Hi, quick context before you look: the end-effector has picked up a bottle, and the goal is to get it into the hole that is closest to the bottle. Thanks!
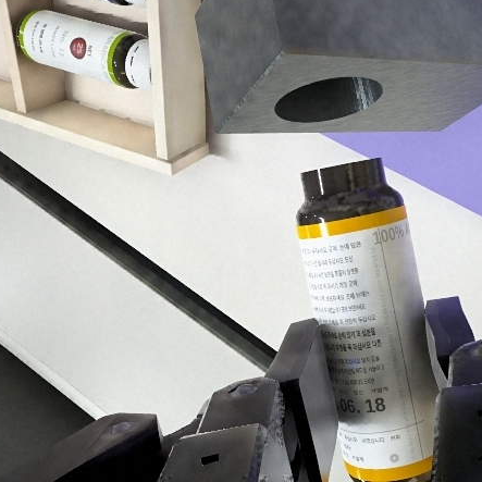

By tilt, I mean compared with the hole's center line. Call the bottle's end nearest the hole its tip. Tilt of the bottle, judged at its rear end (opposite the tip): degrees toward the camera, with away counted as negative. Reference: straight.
-15°
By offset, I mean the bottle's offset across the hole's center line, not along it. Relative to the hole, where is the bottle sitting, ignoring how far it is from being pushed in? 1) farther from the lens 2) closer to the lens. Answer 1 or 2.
2
